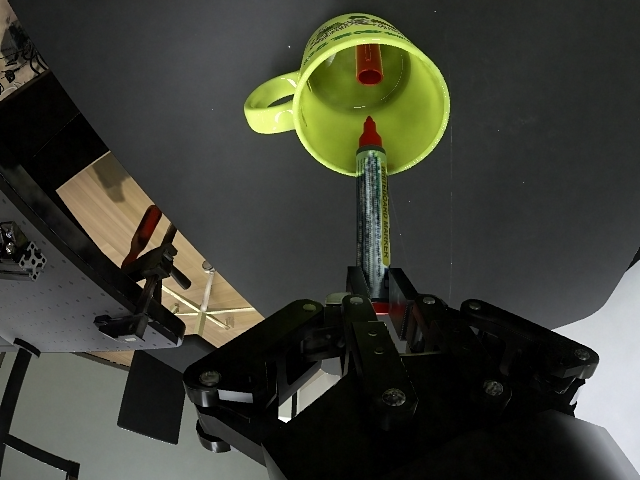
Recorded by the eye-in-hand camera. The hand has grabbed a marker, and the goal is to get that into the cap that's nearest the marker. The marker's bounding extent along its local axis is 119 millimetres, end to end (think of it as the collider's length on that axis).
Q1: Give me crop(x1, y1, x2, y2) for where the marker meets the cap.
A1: crop(320, 30, 460, 170)
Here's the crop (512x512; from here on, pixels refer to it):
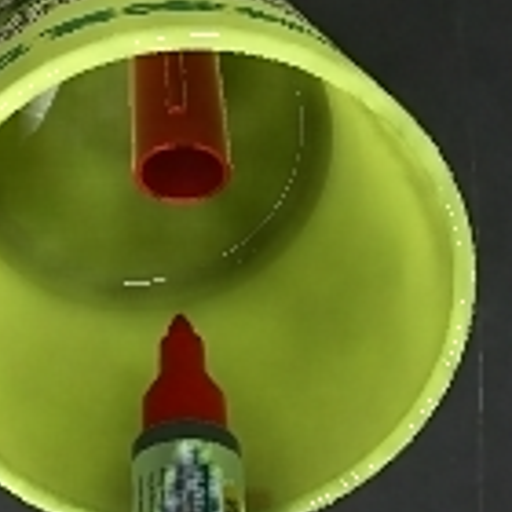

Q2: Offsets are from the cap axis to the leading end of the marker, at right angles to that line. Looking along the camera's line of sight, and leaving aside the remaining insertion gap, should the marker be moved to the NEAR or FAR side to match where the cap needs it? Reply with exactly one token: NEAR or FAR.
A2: NEAR

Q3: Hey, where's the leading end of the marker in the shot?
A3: [179, 314]

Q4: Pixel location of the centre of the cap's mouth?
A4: [182, 173]

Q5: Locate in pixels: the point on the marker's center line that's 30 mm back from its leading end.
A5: [186, 464]

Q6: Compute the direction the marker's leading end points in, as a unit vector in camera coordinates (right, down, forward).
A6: [0.03, -0.97, 0.25]

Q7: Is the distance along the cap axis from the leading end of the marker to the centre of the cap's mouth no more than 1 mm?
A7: No

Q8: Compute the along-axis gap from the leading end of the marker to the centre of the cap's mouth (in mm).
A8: 30.0 mm

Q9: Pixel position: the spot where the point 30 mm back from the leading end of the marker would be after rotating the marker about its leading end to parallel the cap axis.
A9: [185, 469]

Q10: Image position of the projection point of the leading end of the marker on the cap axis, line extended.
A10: [189, 306]

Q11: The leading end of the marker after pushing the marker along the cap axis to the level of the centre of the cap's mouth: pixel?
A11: [173, 182]
